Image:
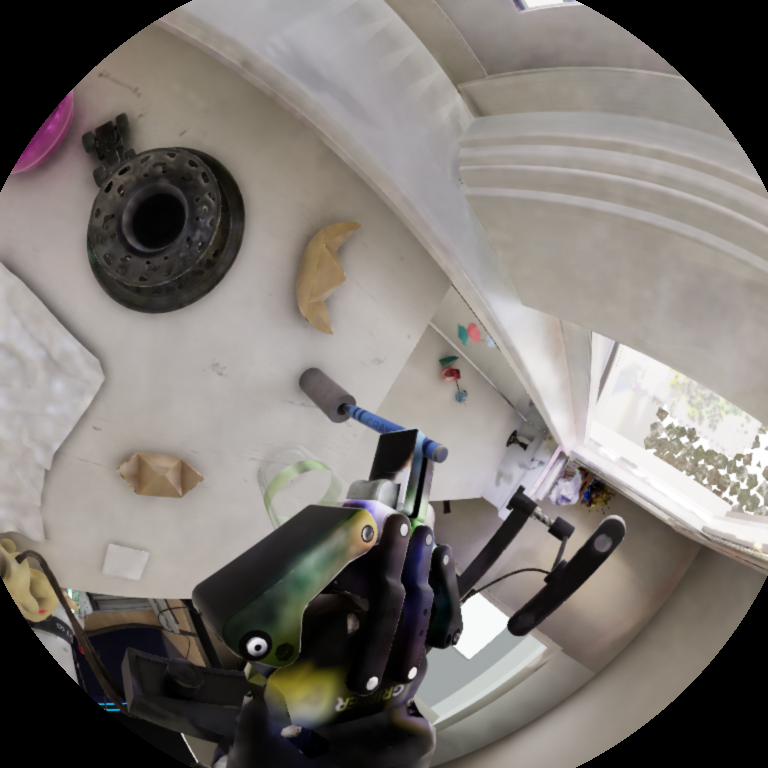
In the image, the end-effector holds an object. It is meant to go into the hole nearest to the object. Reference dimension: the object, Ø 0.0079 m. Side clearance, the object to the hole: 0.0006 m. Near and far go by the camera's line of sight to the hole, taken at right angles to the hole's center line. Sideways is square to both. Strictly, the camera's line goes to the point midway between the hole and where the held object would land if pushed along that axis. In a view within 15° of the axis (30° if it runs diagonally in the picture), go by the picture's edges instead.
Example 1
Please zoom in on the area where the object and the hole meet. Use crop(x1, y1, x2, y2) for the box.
crop(300, 370, 400, 470)
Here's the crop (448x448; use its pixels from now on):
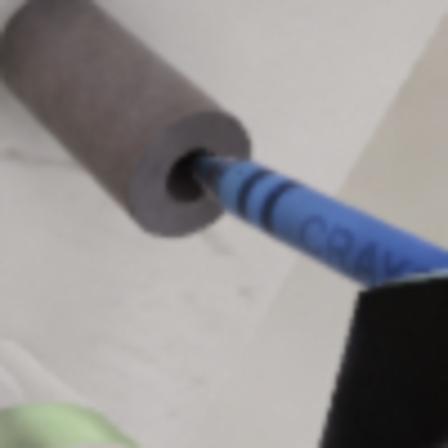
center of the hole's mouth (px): [192, 176]
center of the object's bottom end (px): [199, 166]
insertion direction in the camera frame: [-0.62, -0.41, 0.67]
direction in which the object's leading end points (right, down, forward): [-0.58, -0.18, 0.79]
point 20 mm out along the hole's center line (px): [270, 246]
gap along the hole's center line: 6 mm
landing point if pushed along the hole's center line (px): [178, 147]
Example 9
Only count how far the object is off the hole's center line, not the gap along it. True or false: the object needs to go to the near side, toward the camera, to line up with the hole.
False
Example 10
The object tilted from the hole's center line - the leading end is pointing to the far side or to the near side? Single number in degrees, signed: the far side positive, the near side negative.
13
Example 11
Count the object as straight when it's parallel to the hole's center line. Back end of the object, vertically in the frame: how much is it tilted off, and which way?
8°, up
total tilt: 15°
